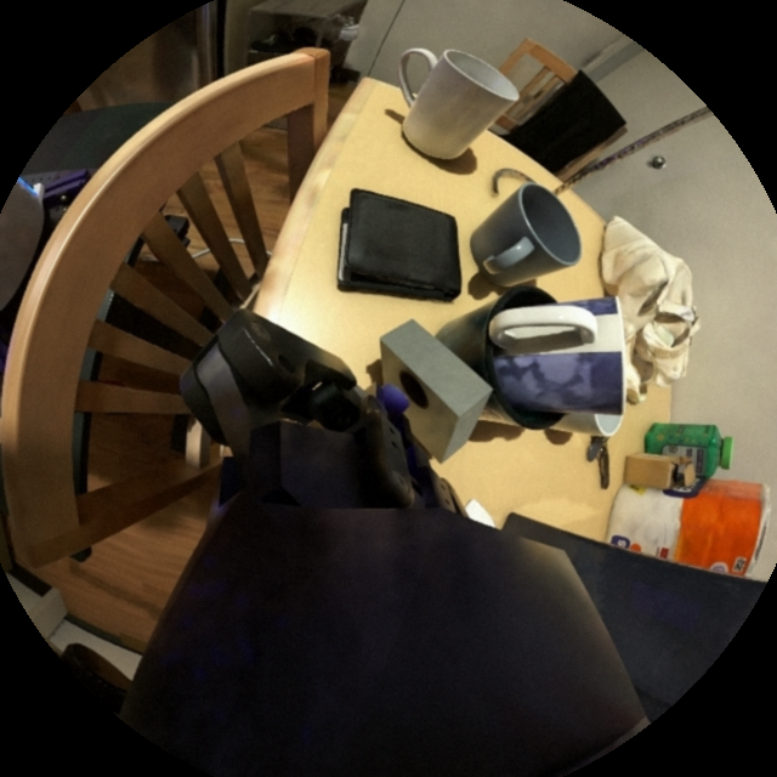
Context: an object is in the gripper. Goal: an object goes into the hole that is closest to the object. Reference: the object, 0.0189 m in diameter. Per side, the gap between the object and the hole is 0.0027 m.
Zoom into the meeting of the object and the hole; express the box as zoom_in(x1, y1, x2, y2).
zoom_in(330, 320, 460, 450)
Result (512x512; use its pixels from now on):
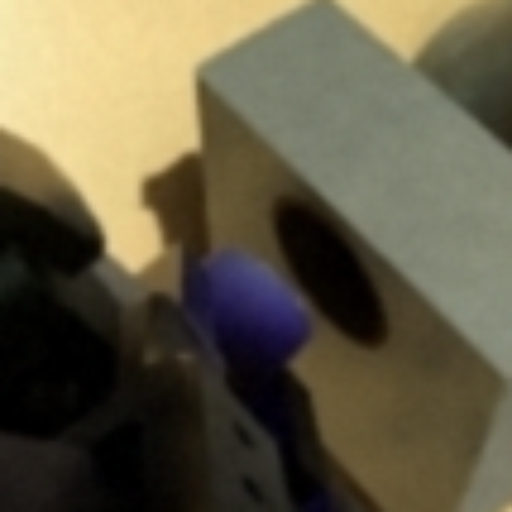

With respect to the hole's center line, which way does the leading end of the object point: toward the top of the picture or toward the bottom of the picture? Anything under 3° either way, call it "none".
up

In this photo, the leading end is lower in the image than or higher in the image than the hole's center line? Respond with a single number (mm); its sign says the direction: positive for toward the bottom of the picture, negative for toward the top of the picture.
-2.8

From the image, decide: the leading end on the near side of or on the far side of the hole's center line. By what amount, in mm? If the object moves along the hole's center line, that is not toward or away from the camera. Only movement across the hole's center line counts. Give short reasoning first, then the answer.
Leading end at [262, 294], hole at [327, 273]
Gap along the axis ≈ 12.5 mm
Pushed straight in, it lands at [329, 249]
Its miss has a component of 14.9 px to the near side
Scale that way ≈ 2.48 px/mm
Offset = 14.9 / 2.48 = 6.0 mm
Answer: near side, 6.0 mm

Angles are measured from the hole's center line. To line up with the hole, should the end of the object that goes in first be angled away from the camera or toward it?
toward

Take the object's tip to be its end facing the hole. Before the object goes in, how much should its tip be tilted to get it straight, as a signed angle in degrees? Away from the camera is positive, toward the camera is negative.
-4°
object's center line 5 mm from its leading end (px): [240, 318]
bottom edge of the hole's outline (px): [372, 339]
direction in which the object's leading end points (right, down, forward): [0.65, -0.66, 0.38]
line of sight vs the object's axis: 68°
